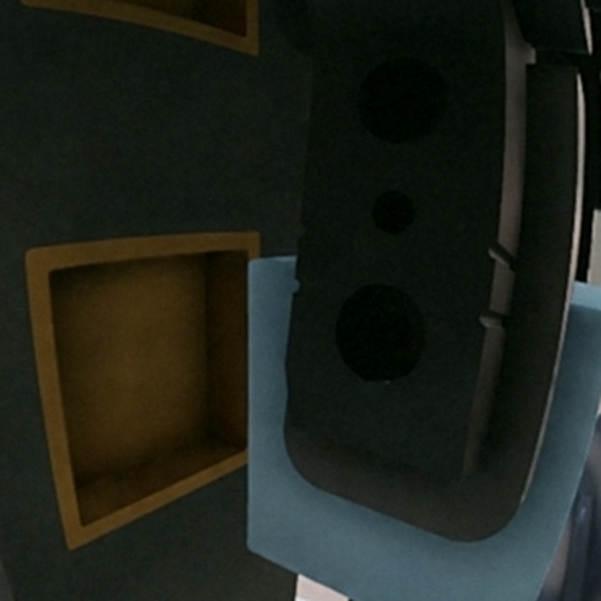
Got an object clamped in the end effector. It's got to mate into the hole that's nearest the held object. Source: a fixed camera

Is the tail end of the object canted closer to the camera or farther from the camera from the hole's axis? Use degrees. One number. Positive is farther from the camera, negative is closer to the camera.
2
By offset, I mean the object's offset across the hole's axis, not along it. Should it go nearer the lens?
Yes
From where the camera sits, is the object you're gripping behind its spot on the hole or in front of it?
Behind
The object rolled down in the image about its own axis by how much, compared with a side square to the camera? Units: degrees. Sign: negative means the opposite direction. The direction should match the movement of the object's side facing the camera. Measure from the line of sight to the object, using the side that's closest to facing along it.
20
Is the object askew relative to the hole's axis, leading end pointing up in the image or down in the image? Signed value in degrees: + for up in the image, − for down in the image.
-2
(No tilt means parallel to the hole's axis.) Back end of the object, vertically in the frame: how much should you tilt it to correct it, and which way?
2°, down
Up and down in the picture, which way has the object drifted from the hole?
Up
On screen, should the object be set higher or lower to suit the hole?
lower
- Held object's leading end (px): [327, 384]
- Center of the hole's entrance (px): [167, 378]
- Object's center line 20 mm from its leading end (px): [465, 421]
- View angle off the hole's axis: 42°
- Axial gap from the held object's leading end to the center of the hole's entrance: 23 mm
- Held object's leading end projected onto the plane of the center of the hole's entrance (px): [208, 352]
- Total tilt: 2°
